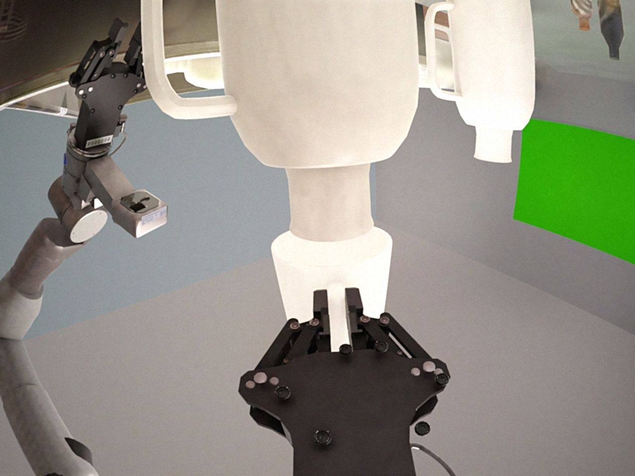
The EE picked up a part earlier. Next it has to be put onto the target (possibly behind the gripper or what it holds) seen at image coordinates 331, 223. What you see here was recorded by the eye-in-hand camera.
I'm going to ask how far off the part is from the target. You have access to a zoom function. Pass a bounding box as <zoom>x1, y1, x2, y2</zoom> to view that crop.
<zoom>260, 180, 430, 350</zoom>
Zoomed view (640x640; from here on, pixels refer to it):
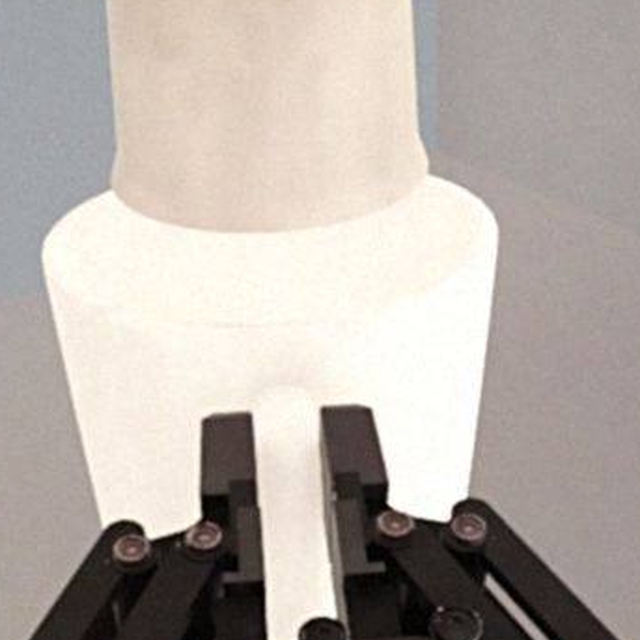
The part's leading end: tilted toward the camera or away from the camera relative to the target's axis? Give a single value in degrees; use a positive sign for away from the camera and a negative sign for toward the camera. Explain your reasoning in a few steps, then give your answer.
Leading end at (268, 227)
50 mm back along its center line: (280, 440)
If it were straight, that would be at (280, 431)
The difference has a component of 9.3 px toward the camera
At about 2.63 px/mm, that's 9.3 / 2.63 = 3.5 mm
Its back end leans asin(3.5 / 50) = 4° that way, so its leading end points away from the camera
Answer: 4
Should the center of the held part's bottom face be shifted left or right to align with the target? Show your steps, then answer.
Leading end at (268, 227), target at (268, 165)
Gap along the axis ≈ 13.7 mm
Pushed straight on, it lands at (265, 164)
Its miss has a component of 3.6 px left
Scale that way ≈ 5.11 px/mm
Offset = 3.6 / 5.11 = 0.7 mm
Answer: Right
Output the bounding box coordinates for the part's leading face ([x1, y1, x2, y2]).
[42, 158, 495, 327]
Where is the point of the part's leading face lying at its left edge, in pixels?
(45, 239)
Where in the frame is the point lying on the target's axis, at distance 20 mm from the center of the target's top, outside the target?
(274, 256)
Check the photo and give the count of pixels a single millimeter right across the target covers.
5.1
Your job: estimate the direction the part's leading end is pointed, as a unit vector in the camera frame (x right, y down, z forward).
[-0.07, -0.93, -0.35]
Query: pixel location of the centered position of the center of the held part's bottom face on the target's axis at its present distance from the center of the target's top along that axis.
(272, 228)
